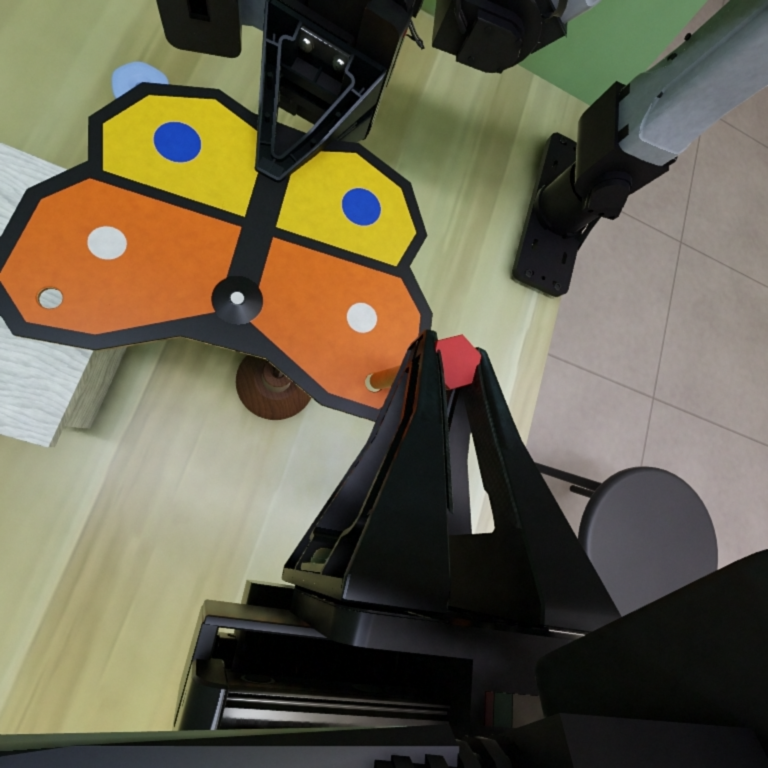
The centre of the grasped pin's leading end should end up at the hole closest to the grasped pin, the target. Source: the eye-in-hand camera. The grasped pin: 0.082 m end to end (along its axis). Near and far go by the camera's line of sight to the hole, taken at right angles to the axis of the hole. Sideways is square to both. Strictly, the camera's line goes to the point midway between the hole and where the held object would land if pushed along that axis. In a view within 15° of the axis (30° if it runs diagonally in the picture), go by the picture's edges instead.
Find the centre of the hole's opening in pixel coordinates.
(374, 382)

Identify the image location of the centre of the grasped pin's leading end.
(376, 381)

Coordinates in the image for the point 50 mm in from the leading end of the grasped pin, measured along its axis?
(416, 371)

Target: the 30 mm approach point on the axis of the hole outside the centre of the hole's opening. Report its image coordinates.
(390, 373)

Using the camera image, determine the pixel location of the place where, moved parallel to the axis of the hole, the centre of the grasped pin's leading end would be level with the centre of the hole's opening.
(366, 386)

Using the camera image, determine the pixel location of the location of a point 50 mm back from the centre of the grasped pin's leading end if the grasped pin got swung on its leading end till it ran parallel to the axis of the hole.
(410, 361)

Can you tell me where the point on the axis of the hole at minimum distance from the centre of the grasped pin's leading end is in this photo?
(384, 376)

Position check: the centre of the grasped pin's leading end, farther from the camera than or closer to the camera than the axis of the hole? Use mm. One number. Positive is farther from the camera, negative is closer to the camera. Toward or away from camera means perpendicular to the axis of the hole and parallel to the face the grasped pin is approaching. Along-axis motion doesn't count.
-4.7

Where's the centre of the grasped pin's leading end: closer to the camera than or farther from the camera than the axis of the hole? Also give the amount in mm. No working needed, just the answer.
Closer, 4.7 mm

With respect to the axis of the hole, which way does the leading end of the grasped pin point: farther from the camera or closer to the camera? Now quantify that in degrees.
Closer, 0.2°

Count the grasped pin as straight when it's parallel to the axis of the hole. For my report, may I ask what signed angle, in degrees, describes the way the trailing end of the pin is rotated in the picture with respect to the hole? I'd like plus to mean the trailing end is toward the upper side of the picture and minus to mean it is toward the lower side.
-4.6°

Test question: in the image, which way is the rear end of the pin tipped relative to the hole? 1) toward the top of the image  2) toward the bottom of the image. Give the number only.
2
